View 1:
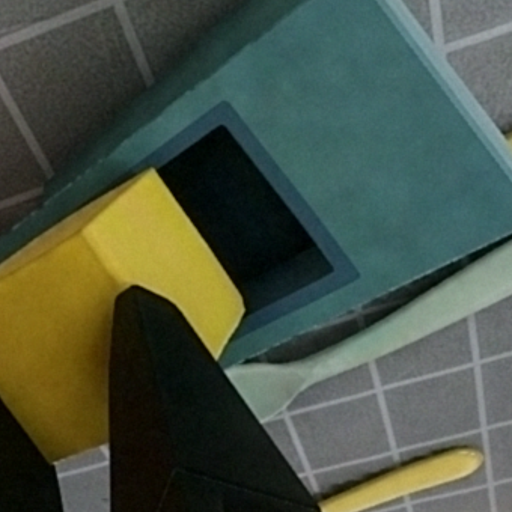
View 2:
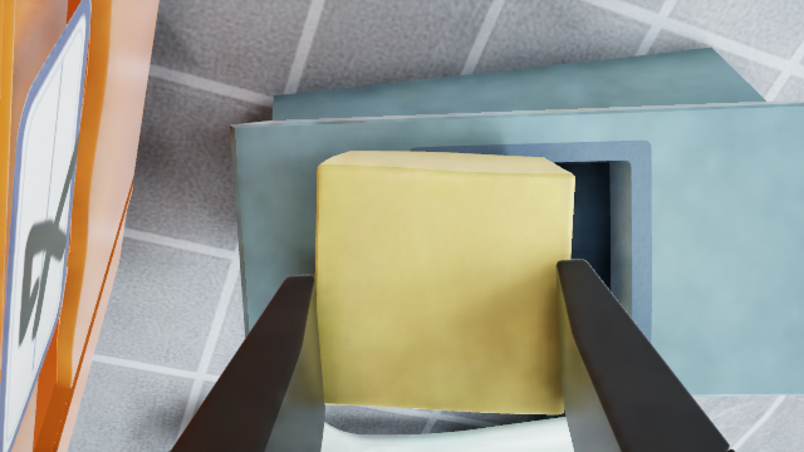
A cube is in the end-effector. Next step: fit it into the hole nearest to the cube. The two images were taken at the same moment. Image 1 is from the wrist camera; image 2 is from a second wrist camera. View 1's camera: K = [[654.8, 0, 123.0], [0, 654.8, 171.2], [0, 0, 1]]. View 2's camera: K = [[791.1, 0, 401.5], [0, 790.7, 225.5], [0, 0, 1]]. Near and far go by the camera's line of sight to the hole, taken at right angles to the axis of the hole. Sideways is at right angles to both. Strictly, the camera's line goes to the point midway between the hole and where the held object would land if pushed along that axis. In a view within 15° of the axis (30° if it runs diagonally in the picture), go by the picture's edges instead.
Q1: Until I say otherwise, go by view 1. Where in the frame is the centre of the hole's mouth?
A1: [208, 240]
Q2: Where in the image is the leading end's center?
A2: [135, 269]
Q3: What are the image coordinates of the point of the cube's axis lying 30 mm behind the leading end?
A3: [74, 348]
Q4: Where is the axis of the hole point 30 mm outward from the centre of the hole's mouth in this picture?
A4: [158, 313]
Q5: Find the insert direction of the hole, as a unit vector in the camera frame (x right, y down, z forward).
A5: [0.39, -0.31, 0.87]
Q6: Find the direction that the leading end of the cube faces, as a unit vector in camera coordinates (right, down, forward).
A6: [0.37, -0.32, 0.87]
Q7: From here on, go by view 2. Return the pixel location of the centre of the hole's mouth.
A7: [531, 261]
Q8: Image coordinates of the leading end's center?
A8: [443, 248]
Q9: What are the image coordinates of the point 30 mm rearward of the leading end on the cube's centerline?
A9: [440, 290]
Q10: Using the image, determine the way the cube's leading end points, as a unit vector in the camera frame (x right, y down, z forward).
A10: [0.06, -0.17, 0.98]
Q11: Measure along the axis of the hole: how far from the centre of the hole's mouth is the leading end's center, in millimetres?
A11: 4 mm
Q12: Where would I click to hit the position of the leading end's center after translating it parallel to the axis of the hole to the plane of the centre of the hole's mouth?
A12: [443, 244]
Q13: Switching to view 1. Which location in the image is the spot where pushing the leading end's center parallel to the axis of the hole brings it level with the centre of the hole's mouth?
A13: [142, 261]
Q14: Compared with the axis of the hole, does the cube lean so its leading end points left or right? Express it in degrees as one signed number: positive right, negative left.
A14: -1.1
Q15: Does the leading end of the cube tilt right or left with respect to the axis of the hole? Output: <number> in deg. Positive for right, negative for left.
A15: -1.1
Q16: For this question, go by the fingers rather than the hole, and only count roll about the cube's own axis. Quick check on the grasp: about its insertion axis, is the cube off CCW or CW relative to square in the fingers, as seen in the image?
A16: CW
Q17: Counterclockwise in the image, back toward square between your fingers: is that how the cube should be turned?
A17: Yes
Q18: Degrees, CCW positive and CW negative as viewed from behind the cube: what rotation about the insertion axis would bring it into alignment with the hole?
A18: 4.3°
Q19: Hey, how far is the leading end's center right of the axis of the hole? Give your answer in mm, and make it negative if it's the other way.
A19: -8
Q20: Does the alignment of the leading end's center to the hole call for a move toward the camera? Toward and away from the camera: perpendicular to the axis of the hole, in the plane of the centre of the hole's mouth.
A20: yes
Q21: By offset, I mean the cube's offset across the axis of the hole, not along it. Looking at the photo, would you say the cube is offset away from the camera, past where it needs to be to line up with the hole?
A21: Yes
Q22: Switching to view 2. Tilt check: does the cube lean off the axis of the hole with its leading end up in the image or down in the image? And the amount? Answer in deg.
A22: up, 0.8°
